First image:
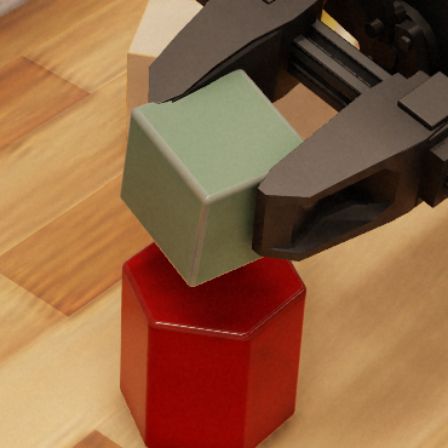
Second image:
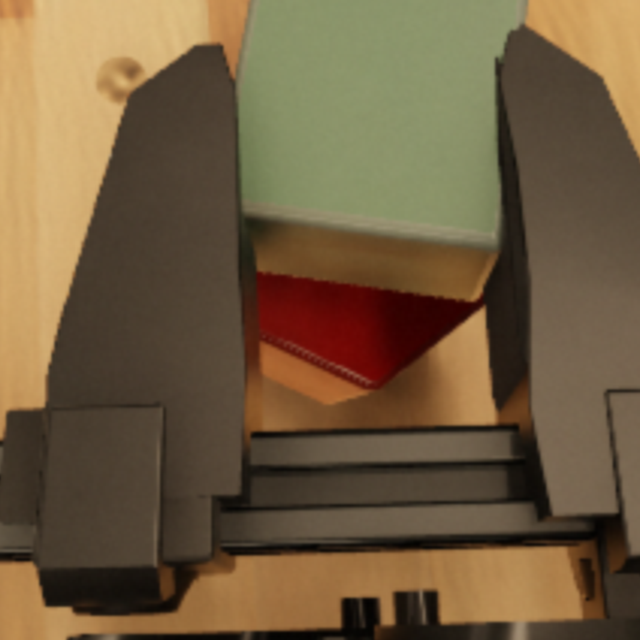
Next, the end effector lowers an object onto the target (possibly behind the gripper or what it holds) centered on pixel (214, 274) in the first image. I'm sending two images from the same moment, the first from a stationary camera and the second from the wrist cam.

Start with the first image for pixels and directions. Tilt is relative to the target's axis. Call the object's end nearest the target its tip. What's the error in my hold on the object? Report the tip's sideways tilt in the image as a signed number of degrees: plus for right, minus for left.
-6°

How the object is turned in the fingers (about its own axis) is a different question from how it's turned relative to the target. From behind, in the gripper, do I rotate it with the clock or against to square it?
against

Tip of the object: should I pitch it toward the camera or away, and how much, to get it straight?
Toward, 9°

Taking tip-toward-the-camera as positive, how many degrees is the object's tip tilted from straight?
-9 degrees

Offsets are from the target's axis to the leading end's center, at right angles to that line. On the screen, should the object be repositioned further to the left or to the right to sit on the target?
It should be repositioned further to the right.

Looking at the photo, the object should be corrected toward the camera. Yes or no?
No

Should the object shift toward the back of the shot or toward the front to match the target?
Toward the back

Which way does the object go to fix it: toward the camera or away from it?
Away from the camera, 3 mm.
